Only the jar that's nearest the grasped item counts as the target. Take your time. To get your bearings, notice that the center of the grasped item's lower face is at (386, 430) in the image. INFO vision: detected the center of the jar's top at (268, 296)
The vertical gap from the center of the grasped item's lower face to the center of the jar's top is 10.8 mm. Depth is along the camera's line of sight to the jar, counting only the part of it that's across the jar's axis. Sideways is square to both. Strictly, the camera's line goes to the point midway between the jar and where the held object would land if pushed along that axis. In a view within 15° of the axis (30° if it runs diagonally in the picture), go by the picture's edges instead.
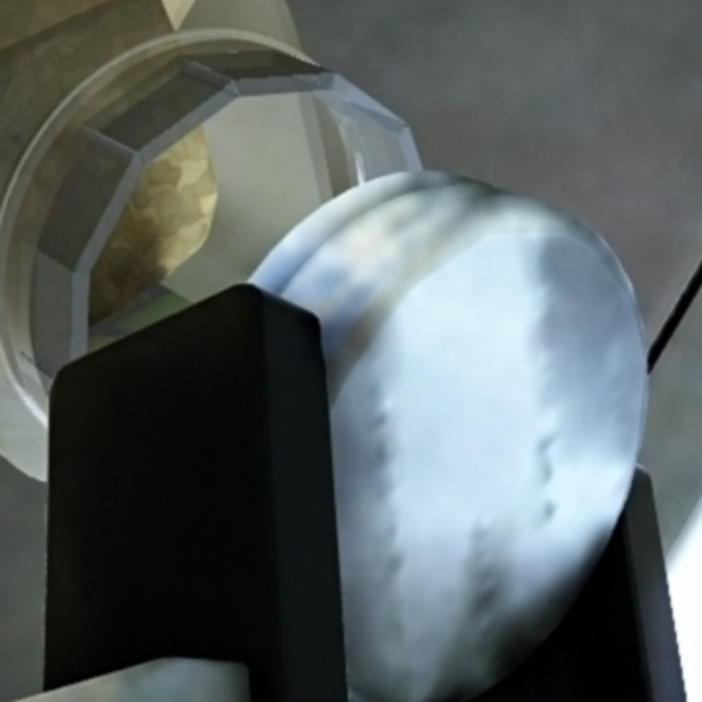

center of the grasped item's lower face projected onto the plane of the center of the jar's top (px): (308, 382)
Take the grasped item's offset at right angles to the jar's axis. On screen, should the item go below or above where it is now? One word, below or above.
above
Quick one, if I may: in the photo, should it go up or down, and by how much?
Up, 4.7 mm
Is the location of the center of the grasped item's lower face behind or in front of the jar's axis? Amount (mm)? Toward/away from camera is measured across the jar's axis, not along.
9.4 mm behind
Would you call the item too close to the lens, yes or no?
No
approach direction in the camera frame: [-0.64, -0.38, 0.67]
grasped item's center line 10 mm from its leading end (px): (473, 469)
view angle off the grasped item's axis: 49°
